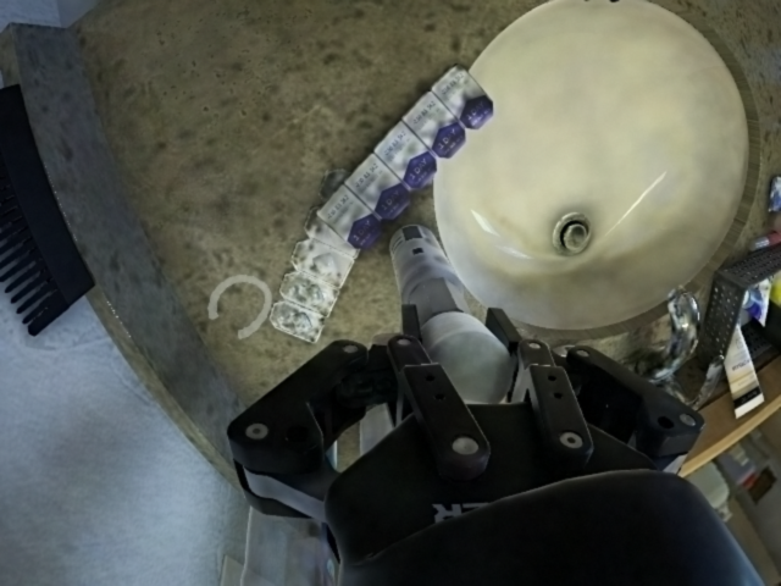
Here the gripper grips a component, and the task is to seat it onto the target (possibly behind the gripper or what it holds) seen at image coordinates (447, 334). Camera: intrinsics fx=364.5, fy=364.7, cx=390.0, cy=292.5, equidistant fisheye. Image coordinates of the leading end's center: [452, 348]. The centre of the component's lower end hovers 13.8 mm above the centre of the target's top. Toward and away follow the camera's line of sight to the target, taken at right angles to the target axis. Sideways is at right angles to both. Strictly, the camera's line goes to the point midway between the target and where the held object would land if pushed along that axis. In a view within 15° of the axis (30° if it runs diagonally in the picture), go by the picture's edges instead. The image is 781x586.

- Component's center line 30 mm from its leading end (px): [464, 371]
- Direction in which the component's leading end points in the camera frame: [0.01, -0.14, 0.99]
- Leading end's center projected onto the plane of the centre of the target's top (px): [445, 331]
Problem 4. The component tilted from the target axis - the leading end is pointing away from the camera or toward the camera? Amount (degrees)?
Away, 21 deg
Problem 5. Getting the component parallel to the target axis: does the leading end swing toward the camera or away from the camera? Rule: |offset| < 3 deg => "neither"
Toward
